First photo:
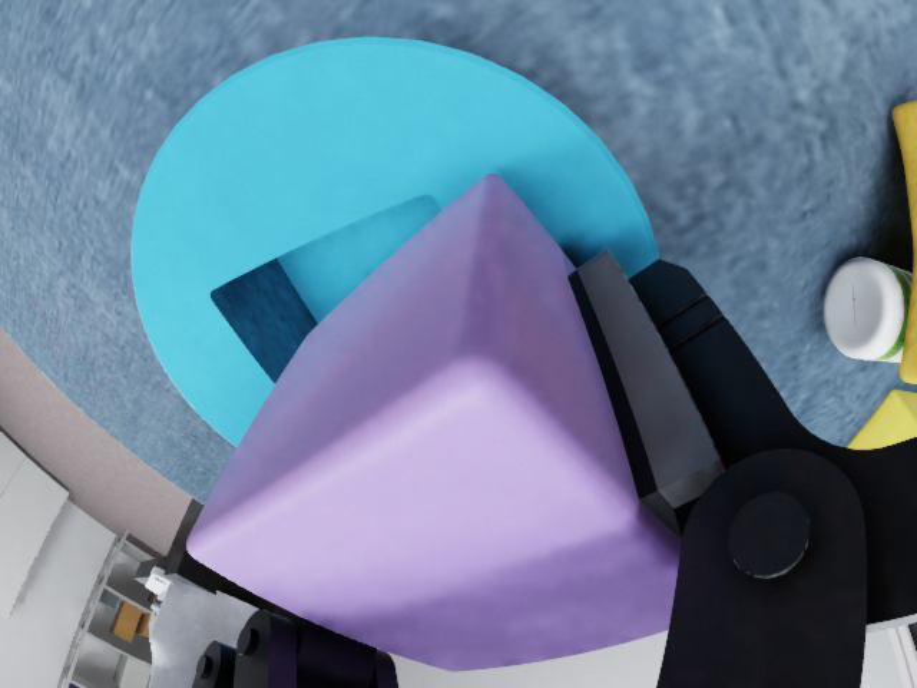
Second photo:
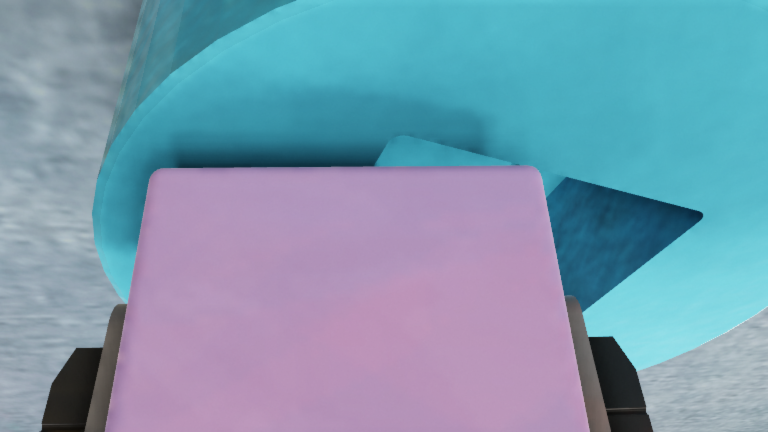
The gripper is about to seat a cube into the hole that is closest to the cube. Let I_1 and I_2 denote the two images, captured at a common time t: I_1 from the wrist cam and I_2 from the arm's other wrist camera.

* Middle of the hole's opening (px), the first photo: [368, 358]
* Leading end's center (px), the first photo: [481, 354]
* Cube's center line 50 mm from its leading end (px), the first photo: [458, 610]
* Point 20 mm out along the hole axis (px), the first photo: [346, 427]
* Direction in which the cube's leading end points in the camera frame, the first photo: [0.09, -0.56, 0.82]
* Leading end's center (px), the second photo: [349, 260]
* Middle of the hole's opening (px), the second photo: [472, 274]
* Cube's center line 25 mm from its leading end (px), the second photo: [350, 417]
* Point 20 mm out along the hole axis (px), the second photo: [487, 380]
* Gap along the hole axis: 4.4 mm
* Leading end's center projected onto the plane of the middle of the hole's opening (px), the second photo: [349, 237]
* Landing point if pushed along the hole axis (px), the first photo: [481, 340]
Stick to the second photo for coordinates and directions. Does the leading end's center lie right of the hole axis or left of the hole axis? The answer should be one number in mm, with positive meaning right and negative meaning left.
-20.3
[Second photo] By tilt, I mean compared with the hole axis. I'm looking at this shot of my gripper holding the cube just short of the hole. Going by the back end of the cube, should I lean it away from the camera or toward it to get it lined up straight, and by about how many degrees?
Toward the camera, 4°
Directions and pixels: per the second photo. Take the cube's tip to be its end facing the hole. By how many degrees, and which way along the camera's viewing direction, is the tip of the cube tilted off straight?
4° toward the camera
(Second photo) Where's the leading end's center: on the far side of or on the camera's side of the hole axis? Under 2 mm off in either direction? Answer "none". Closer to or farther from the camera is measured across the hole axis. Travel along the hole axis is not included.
Camera's side
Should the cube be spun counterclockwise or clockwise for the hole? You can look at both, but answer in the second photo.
Clockwise
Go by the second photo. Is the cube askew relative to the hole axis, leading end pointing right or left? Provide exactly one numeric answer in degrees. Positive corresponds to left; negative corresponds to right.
-1
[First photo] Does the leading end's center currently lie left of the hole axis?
No
